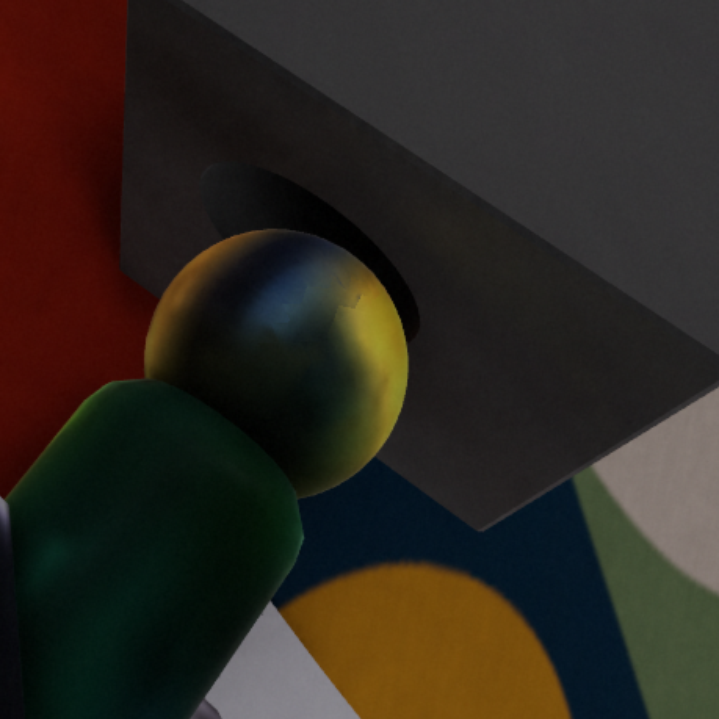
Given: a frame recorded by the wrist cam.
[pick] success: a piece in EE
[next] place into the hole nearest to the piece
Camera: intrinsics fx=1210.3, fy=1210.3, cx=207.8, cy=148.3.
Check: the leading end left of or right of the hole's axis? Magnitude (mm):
right, 4.1 mm
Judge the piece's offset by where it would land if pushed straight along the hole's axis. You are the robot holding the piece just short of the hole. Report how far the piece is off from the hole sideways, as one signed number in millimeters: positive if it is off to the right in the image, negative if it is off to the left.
+4.1 mm
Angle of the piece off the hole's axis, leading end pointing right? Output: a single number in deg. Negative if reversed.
0
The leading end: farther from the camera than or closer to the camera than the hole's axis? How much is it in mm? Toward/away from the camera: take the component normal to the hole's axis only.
closer, 18.5 mm
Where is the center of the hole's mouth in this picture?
(305, 257)
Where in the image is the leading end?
(348, 263)
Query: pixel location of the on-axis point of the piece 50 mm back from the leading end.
(29, 697)
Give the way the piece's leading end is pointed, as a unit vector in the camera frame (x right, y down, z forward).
[0.59, -0.70, 0.39]
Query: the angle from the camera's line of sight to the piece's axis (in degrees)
67°
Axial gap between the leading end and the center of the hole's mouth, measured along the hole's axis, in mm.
5.5 mm
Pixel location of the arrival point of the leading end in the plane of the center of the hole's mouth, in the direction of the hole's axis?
(377, 224)
